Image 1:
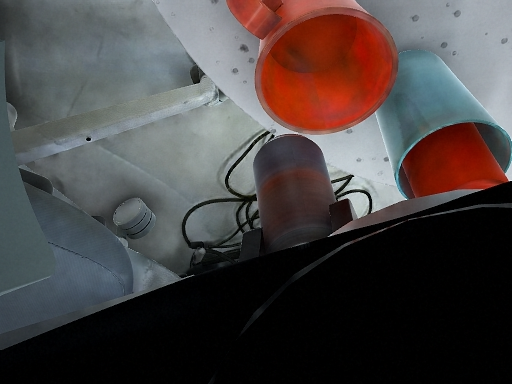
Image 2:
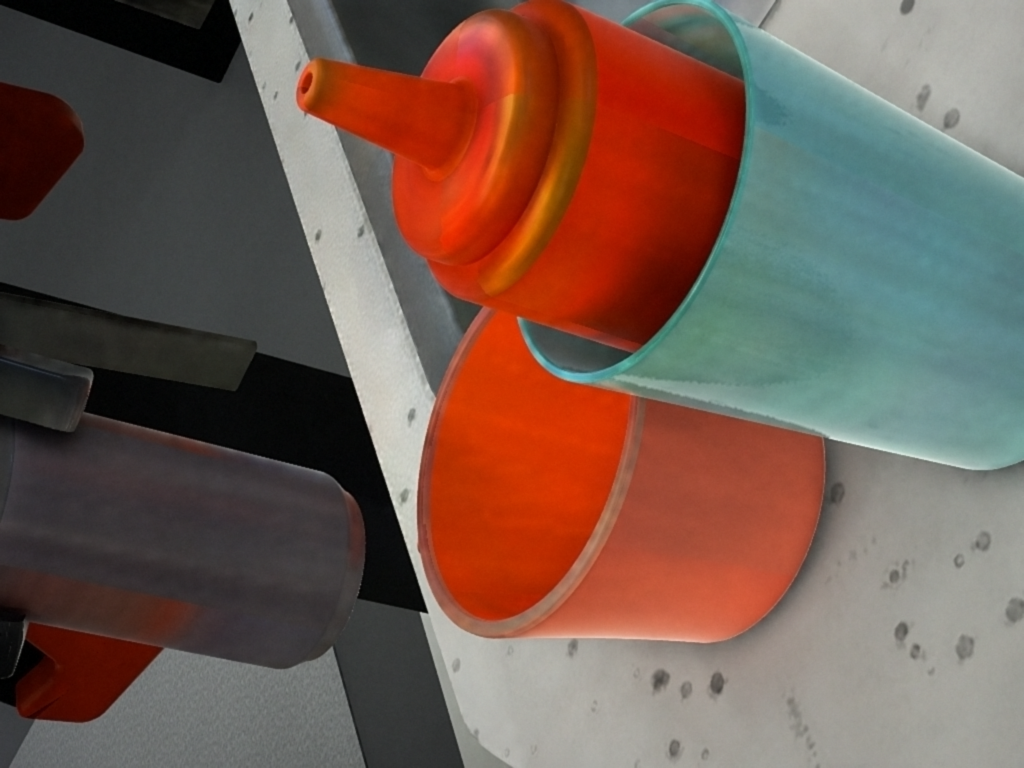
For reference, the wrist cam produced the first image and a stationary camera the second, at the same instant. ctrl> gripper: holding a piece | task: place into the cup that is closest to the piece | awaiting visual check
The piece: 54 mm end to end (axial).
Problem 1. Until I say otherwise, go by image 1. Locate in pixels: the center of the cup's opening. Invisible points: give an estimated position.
[327, 77]
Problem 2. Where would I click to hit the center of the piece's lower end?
[287, 158]
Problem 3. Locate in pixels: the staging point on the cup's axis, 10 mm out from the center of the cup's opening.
[331, 90]
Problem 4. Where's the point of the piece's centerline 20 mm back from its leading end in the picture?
[294, 193]
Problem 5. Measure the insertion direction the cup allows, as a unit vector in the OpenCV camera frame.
[-0.10, -0.67, 0.73]
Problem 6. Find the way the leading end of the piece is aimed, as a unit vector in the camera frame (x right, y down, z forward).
[-0.09, -0.68, 0.73]
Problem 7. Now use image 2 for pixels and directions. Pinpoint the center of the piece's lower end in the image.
[322, 574]
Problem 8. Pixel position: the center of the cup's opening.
[518, 440]
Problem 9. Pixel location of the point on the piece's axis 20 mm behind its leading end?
[189, 545]
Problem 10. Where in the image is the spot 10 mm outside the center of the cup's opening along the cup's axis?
[461, 424]
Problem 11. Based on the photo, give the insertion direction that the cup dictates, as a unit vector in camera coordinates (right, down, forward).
[0.83, 0.25, 0.50]
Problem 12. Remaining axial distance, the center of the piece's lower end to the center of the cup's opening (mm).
28.5 mm
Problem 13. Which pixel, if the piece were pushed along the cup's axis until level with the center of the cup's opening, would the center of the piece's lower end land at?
[495, 614]
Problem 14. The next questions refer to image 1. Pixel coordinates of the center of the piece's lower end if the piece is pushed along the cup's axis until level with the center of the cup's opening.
[277, 115]
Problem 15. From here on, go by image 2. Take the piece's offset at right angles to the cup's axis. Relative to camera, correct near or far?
Far
